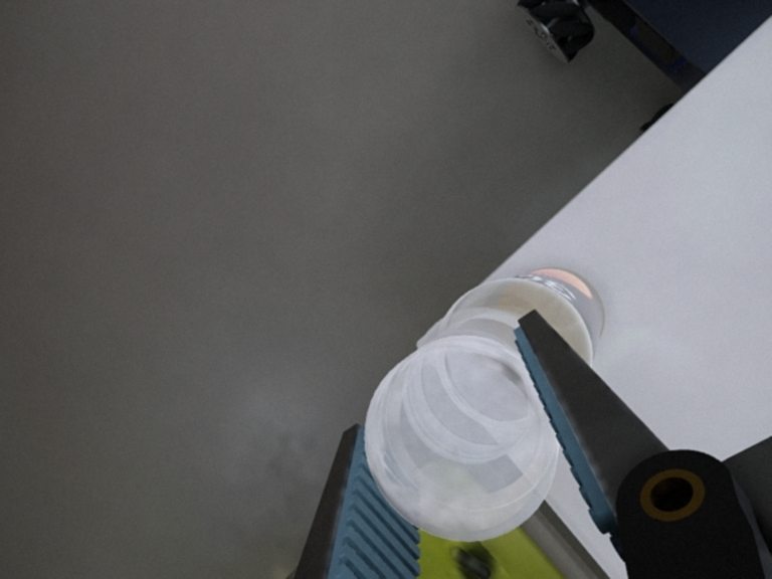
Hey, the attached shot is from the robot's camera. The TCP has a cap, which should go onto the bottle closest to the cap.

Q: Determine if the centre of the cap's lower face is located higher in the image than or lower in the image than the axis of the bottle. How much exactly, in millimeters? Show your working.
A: Leading end at [467, 422], bottle at [465, 397]
Gap along the axis ≈ 5.8 mm
Pushed straight on, it lands at [474, 415]
Its miss has a component of 17.4 px down in the image
Scale that way ≈ 3.87 px/mm
Offset = 17.4 / 3.87 = 4.5 mm
So: lower, 4.5 mm
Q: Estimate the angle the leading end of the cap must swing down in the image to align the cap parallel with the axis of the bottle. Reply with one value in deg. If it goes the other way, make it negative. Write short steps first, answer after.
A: Leading end at [467, 422]
20 mm back along its center line: [454, 443]
If it were straight, that would be at [440, 453]
The difference has a component of 11.3 px up in the image
At about 4.74 px/mm, that's 11.3 / 4.74 = 2.4 mm
Its tail end leans asin(2.4 / 20) = 7° that way, so its leading end points down in the image
So: -7
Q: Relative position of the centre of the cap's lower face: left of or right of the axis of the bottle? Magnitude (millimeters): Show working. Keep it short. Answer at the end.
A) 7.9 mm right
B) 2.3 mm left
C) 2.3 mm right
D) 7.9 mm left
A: Leading end at [467, 422], bottle at [465, 397]
Gap along the axis ≈ 5.8 mm
Pushed straight on, it lands at [474, 415]
Its miss has a component of 9.0 px right
Scale that way ≈ 3.9 px/mm
Offset = 9.0 / 3.9 = 2.3 mm
So: C
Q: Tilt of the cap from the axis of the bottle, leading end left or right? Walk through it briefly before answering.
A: Leading end at [467, 422]
20 mm back along its center line: [454, 443]
If it were straight, that would be at [440, 453]
The difference has a component of 13.7 px right
At about 4.75 px/mm, that's 13.7 / 4.75 = 2.9 mm
Its tail end leans asin(2.9 / 20) = 8° that way, so its leading end points left
So: left
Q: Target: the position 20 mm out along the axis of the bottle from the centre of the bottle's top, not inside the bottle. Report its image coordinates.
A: [439, 421]
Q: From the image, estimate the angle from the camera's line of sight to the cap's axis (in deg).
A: 14°
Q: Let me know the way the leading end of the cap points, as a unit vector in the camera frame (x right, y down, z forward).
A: [0.29, 0.04, 0.96]
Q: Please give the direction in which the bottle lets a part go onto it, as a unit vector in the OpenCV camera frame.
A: [0.42, -0.08, 0.90]
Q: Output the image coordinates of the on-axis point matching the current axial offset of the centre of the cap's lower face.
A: [458, 403]
